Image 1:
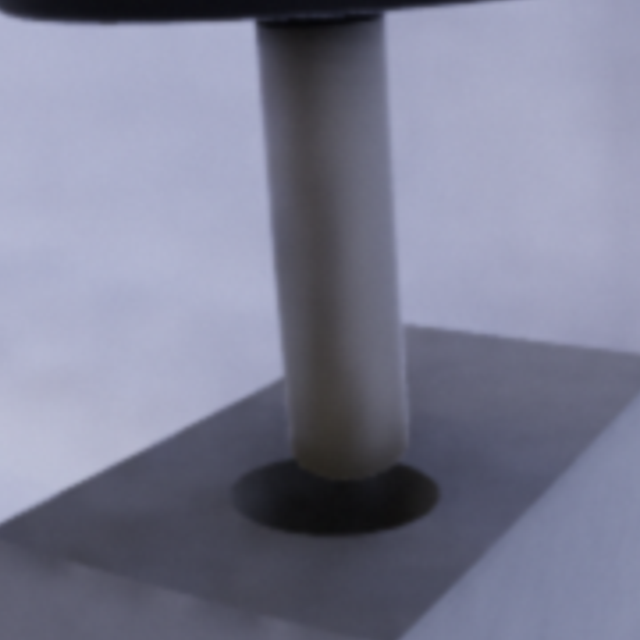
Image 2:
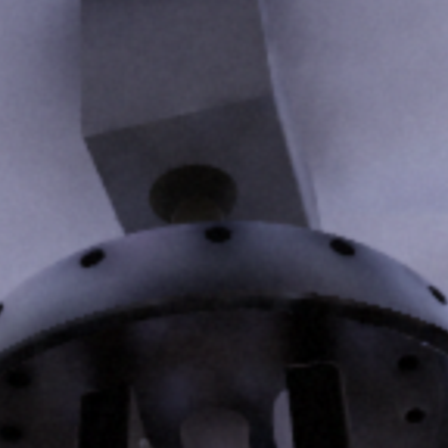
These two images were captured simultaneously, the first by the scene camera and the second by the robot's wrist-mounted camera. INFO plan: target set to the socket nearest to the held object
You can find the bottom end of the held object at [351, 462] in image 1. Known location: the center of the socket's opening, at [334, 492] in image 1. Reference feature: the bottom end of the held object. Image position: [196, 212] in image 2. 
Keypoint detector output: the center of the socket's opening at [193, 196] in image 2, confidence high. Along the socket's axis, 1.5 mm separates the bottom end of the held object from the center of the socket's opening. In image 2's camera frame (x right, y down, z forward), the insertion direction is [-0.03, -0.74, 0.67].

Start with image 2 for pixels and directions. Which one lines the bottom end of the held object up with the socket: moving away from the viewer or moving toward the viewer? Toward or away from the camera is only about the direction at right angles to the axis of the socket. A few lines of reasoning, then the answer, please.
Image 2: leading end at [196, 212], socket at [193, 196]
Image 1: leading end at [351, 462], socket at [334, 492]
Let g be the gap along the axis, d the offset away from image 2's camera, and s the offset to the right in image 2
s ≈ 0.2 mm
In image 2 it looks 2.5 mm out along the axis: 0.71 g + 0.7 d = 2.5
In image 1 it looks 1.1 mm across the axis (right is positive): 0.63 d - 0.78 s = 1.1
Solving: g = 1.6 mm, d = 2.0 mm
So: Toward
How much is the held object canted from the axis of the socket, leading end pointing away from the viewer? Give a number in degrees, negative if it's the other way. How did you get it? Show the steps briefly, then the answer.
If it were straight, the held object would be seen about 46° from end-on
It's seen about 40° from end-on
Its back end leans 46 - 40 = 6° toward the viewer, so its leading end points away from the viewer
So: 6
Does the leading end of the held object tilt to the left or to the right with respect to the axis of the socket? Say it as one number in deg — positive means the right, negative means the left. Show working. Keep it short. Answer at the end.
Leading end at [196, 212]
30 mm back along its center line: [208, 354]
If it were straight, that would be at [210, 369]
The difference has a component of 0.5 px to the left
At about 7.3 px/mm, that's 0.5 / 7.3 = 0.1 mm
Its back end leans asin(0.1 / 30) = 0° that way
So: 0
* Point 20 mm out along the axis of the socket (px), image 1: [332, 187]
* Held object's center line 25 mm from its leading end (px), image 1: [324, 84]
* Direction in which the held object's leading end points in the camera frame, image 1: [0.05, 0.96, 0.27]
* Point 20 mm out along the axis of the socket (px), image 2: [202, 296]
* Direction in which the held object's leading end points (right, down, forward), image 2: [-0.01, -0.66, 0.75]
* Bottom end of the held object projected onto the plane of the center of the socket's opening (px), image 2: [195, 206]
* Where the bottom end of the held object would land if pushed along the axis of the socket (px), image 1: [351, 482]
